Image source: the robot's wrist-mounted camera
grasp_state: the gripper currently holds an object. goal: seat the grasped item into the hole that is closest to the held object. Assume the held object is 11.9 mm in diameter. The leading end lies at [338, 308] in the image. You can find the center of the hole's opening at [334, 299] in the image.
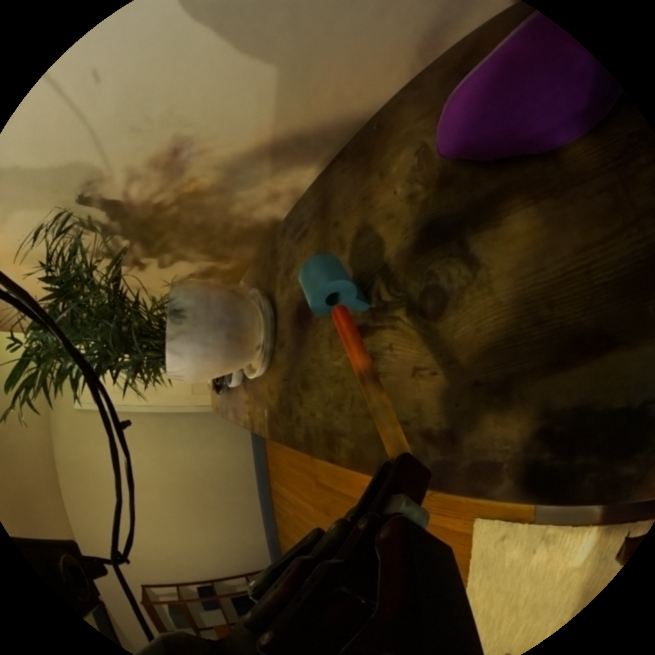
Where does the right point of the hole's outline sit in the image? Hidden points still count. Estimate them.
[342, 294]
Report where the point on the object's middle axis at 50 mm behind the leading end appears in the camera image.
[364, 367]
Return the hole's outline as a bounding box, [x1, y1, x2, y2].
[325, 292, 342, 305]
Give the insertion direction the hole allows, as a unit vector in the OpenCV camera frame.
[-0.33, -0.75, 0.57]
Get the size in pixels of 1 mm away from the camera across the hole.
0.9
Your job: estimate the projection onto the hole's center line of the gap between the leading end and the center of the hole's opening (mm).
12.4 mm
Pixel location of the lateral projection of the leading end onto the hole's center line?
[340, 310]
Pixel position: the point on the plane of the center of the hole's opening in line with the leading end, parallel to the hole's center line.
[332, 296]
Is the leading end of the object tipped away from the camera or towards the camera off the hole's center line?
away
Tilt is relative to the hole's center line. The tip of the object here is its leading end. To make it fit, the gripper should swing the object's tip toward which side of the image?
Left
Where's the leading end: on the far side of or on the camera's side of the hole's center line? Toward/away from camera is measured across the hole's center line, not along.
camera's side
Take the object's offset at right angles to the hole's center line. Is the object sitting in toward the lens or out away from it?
in
